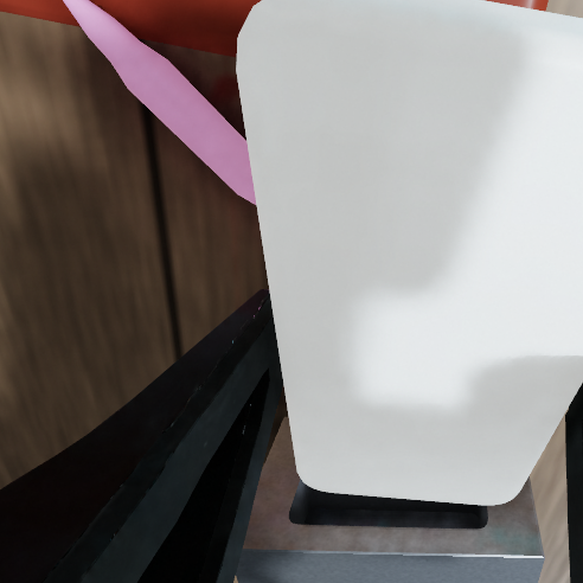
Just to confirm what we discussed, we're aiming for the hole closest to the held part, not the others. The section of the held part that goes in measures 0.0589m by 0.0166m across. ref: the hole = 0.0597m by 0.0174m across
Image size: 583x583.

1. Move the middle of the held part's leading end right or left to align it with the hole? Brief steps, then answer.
Leading end at (410, 472), hole at (391, 498)
Gap along the axis ≈ 18.4 mm
Pushed straight in, it lands at (409, 512)
Its miss has a component of 18.0 px right
Scale that way ≈ 3.28 px/mm
Offset = 18.0 / 3.28 = 5.5 mm
=> Left

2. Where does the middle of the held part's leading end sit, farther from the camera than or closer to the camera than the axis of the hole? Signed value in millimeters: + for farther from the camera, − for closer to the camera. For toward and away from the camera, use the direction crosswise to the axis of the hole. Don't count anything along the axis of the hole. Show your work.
Leading end at (410, 472), hole at (391, 498)
Gap along the axis ≈ 18.4 mm
Pushed straight in, it lands at (409, 512)
Its miss has a component of 14.4 px closer to the camera
Scale that way ≈ 3.15 px/mm
Offset = 14.4 / 3.15 = 4.6 mm
=> -4.6

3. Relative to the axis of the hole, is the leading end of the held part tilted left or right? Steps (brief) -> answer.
Leading end at (410, 472)
50 mm back along its center line: (432, 367)
If it were straight, that would be at (414, 330)
The difference has a component of 17.1 px right
At about 4.53 px/mm, that's 17.1 / 4.53 = 3.8 mm
Its rear end leans asin(3.8 / 50) = 4° that way, so its leading end points left
=> Left

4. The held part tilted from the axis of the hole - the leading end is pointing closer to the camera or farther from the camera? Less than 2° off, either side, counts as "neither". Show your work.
Leading end at (410, 472)
50 mm back along its center line: (432, 367)
If it were straight, that would be at (414, 330)
The difference has a component of 32.9 px closer to the camera
At about 2.94 px/mm, that's 32.9 / 2.94 = 11.2 mm
Its rear end leans asin(11.2 / 50) = 13° that way, so its leading end points farther from the camera
=> Farther
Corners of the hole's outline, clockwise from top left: (302, 470), (484, 476), (489, 529), (285, 524)
